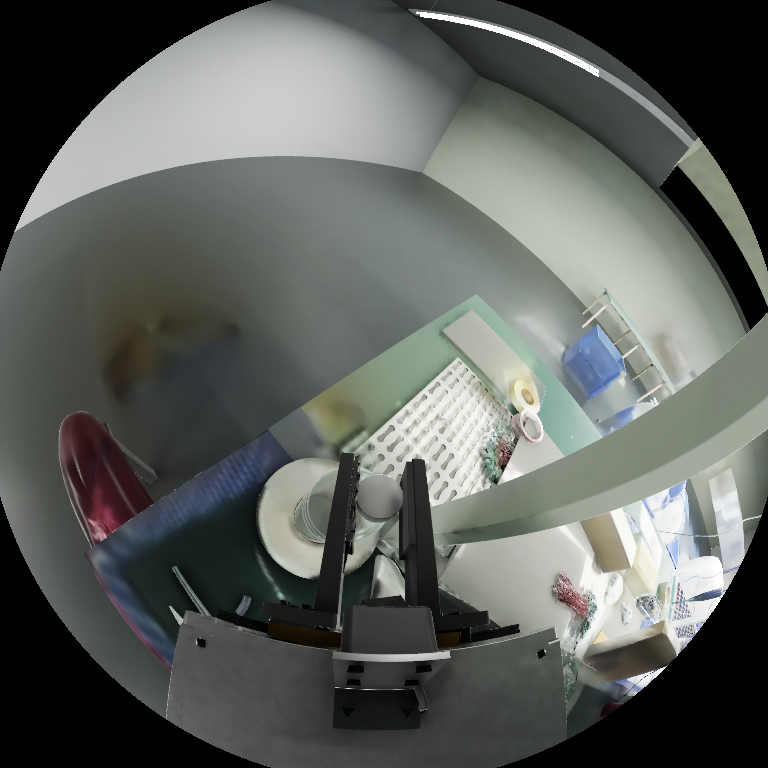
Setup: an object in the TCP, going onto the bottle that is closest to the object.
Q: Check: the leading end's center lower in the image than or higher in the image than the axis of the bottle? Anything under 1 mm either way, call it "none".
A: Lower

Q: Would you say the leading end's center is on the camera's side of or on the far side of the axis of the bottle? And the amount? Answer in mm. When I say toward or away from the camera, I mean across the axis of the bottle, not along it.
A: 7 mm to the camera's side

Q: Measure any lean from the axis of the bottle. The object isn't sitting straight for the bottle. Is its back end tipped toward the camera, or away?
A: Toward

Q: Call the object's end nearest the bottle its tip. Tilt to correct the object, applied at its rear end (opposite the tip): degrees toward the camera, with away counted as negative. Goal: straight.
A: -13°
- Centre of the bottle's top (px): (378, 490)
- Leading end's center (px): (377, 501)
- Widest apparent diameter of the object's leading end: 45 px
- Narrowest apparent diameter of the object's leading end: 42 px
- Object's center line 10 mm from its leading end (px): (379, 497)
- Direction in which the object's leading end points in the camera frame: [-0.11, 0.60, 0.79]
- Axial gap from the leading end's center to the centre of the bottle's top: 7 mm
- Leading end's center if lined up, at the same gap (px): (383, 487)
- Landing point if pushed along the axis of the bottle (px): (373, 503)
